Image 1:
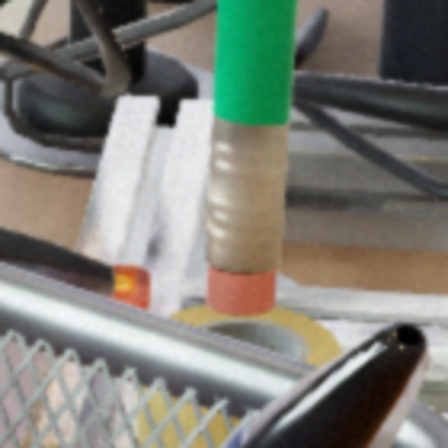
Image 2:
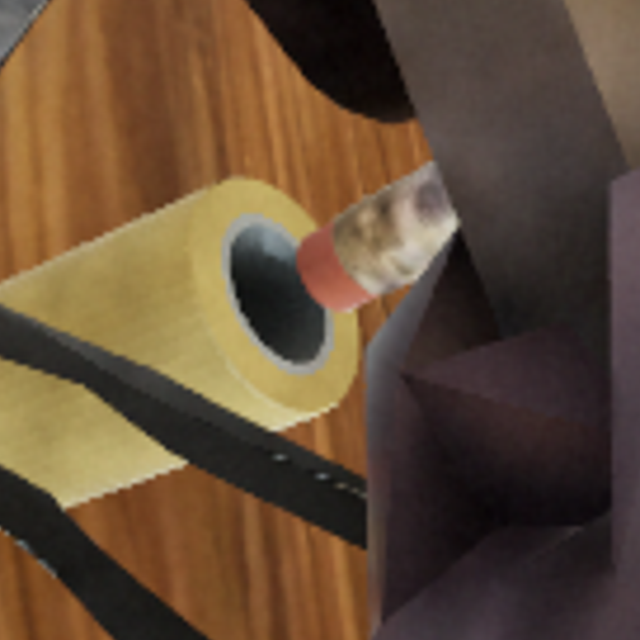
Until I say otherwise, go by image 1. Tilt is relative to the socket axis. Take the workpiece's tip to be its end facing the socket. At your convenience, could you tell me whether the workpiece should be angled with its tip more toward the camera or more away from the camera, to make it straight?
Away

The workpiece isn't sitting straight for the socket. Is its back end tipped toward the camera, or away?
Away

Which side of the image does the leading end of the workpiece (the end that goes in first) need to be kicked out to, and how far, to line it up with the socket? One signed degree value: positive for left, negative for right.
-2.2°
